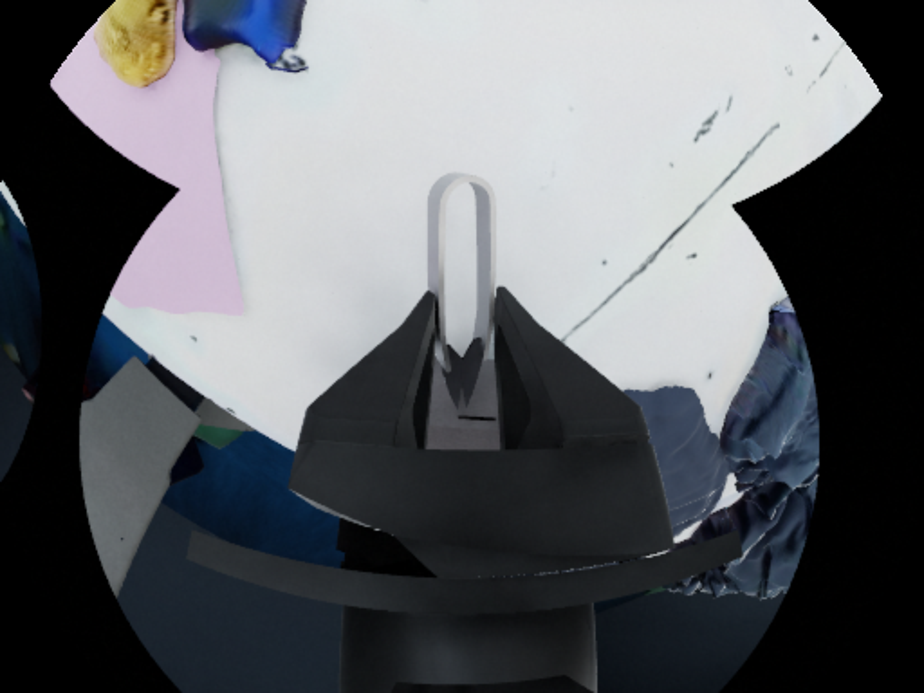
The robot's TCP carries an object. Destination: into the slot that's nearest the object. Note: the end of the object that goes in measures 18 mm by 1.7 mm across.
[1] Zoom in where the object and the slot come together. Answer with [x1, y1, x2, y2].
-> [370, 290, 560, 480]
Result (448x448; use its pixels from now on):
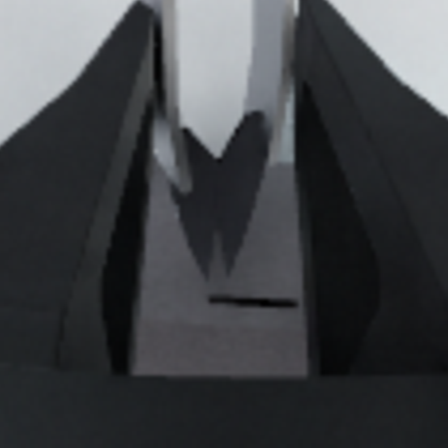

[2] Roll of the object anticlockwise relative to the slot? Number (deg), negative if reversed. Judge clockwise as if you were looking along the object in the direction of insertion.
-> 27

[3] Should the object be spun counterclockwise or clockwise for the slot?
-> Clockwise
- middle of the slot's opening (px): (252, 302)
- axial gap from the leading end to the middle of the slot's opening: 6.0 mm
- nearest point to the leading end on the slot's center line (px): (253, 281)

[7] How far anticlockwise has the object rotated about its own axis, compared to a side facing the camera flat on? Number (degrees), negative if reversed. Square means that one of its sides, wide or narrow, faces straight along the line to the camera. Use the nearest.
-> 21
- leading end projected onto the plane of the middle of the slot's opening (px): (217, 301)
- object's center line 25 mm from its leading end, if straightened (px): (218, 183)
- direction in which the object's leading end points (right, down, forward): [0.00, 0.80, 0.59]
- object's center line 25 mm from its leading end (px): (218, 188)

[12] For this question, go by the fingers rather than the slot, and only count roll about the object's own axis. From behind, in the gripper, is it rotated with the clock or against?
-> against

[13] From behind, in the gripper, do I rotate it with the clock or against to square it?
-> with
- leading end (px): (217, 281)

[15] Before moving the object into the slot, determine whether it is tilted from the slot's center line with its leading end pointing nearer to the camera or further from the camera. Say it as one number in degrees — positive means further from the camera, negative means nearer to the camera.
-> 3

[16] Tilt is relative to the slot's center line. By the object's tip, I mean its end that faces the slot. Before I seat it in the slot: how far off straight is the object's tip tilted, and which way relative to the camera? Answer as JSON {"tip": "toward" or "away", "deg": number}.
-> {"tip": "away", "deg": 3}
